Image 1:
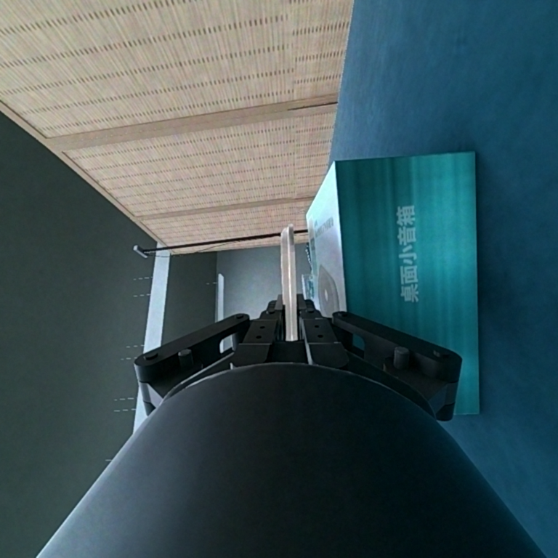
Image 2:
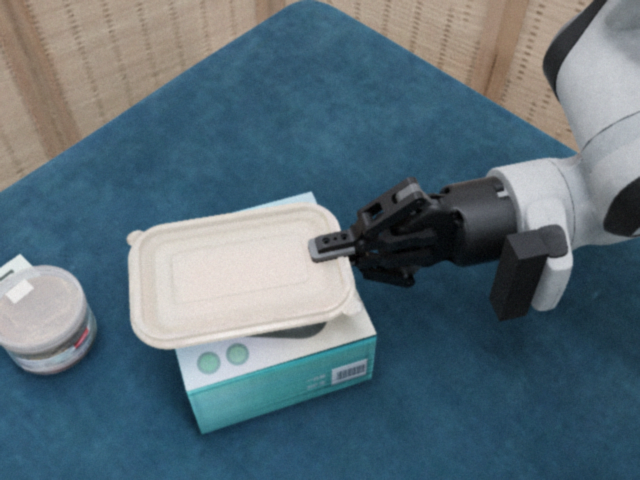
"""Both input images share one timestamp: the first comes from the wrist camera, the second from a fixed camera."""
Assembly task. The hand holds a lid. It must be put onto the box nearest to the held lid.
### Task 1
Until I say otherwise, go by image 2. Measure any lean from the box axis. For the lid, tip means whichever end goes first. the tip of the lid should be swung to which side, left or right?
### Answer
left
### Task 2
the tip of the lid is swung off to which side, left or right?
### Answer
right
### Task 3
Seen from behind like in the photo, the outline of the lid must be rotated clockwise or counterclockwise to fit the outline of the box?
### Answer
counterclockwise
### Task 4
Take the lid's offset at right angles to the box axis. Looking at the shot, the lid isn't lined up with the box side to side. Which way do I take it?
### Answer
Right
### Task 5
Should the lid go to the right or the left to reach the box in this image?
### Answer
The right
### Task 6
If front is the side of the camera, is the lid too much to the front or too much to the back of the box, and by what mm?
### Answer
Too much to the front, 4.8 mm.
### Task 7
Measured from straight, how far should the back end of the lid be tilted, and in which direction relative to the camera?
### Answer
4°, toward the camera
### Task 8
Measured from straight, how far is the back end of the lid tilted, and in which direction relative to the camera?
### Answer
4°, away from the camera
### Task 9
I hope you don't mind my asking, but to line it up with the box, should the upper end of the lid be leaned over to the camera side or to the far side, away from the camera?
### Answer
Camera side
